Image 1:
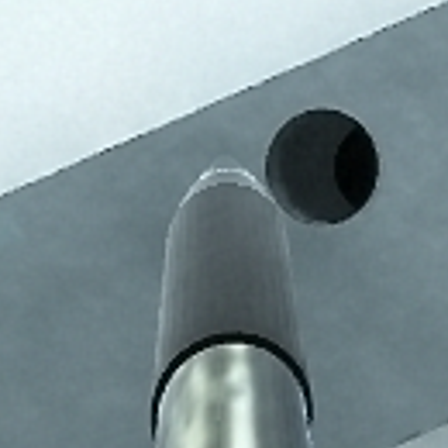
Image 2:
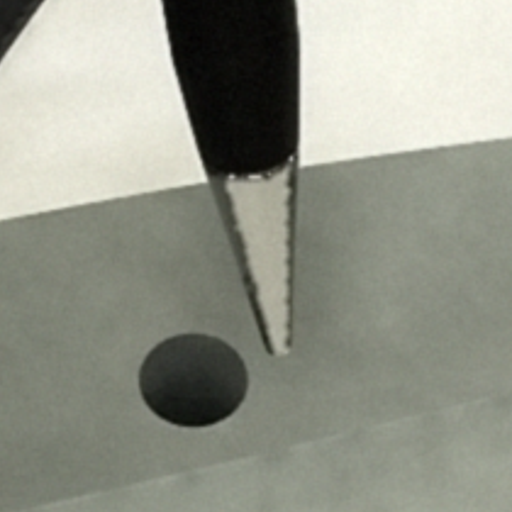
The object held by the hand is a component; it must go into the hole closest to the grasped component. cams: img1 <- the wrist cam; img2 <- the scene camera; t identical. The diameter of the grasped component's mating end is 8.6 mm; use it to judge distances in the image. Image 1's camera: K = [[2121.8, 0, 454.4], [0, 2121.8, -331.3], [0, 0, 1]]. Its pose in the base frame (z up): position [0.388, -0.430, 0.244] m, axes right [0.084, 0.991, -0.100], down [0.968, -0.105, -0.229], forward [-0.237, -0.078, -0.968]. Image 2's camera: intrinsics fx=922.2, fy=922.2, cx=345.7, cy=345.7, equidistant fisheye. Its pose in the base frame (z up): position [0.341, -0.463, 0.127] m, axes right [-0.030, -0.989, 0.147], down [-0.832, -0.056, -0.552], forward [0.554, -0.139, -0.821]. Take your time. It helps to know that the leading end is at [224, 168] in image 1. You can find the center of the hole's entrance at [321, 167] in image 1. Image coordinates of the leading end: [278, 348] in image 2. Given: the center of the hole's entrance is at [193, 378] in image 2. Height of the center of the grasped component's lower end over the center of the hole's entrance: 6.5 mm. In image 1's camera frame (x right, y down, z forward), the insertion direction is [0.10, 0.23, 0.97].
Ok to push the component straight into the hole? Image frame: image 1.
No. Tilt the component's tail end 12 deg left and 11 deg up in the image, pivoting on its leading end. Shift the component 7.3 mm right. Then guide it straight in.
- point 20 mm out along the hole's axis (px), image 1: [280, 166]
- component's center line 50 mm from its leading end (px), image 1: [229, 325]
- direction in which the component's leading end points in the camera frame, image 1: [-0.11, 0.04, 0.99]
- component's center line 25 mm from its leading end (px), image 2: [240, 87]
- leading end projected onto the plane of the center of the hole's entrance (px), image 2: [272, 387]
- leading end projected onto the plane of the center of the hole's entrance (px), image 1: [239, 168]
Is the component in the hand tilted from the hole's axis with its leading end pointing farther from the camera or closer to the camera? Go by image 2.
closer
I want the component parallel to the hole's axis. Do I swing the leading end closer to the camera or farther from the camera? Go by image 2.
farther
